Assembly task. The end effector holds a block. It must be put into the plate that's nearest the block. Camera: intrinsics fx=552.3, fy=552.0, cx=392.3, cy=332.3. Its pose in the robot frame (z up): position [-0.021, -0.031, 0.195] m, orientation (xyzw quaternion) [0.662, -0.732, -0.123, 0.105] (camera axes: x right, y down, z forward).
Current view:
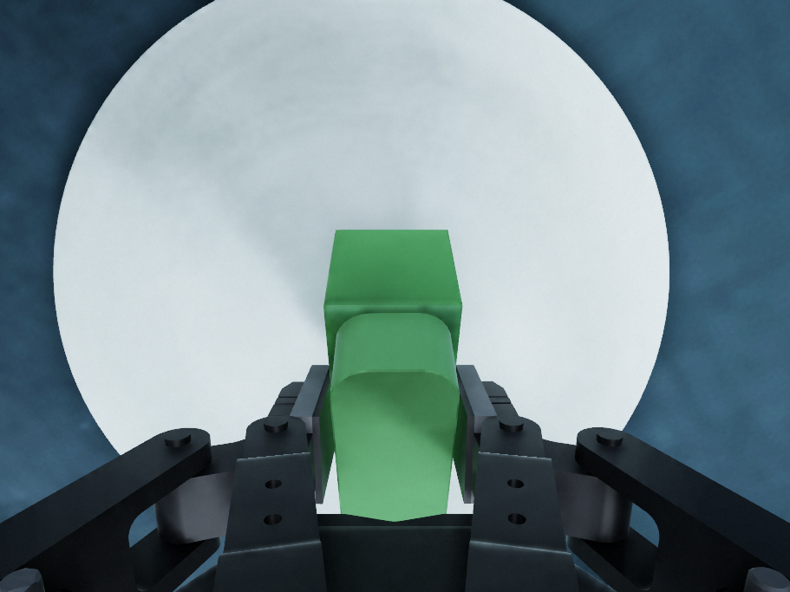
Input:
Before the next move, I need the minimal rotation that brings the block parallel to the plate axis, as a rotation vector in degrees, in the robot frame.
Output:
[1, 20, 0]
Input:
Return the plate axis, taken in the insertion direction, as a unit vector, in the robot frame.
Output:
[0.00, 0.00, -1.00]
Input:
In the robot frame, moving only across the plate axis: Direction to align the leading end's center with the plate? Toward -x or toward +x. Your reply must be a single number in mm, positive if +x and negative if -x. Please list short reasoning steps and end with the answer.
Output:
Move to the right ≈ -11.0 mm, along [-0.24, -0.97, 0.00]
Move further from the camera ≈ 4.6 mm, along [-0.97, 0.24, 0.00]
x: -11.0 × -0.24 + 4.6 × -0.97 = -1.8 mm
Answer: -1.8
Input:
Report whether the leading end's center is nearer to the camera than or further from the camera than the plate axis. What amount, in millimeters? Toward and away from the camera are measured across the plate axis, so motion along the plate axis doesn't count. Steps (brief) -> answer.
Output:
Leading end at (391, 319), plate at (357, 316)
Gap along the axis ≈ 12.7 mm
Pushed straight in, it lands at (391, 308)
Its miss has a component of 13.0 px nearer to the camera
Scale that way ≈ 2.82 px/mm
Offset = 13.0 / 2.82 = 4.6 mm
Answer: 4.6 mm nearer
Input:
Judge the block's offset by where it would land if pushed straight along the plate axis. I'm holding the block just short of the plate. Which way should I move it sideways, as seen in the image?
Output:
Left.
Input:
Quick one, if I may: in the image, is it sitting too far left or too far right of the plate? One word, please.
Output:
right
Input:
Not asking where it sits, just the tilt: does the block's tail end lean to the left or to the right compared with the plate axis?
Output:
Right
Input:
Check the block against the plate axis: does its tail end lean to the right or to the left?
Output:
Right
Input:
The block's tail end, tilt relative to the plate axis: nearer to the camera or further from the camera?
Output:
Further
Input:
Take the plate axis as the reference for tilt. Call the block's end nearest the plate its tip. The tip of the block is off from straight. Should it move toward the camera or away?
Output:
away
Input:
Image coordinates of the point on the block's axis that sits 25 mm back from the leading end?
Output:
(392, 373)
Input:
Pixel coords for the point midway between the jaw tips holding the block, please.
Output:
(393, 405)
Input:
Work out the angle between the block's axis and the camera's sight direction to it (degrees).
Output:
37
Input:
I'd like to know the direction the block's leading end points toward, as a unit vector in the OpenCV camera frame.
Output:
[-0.01, -0.62, 0.78]
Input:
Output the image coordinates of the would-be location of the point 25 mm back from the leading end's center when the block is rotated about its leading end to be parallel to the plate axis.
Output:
(390, 346)
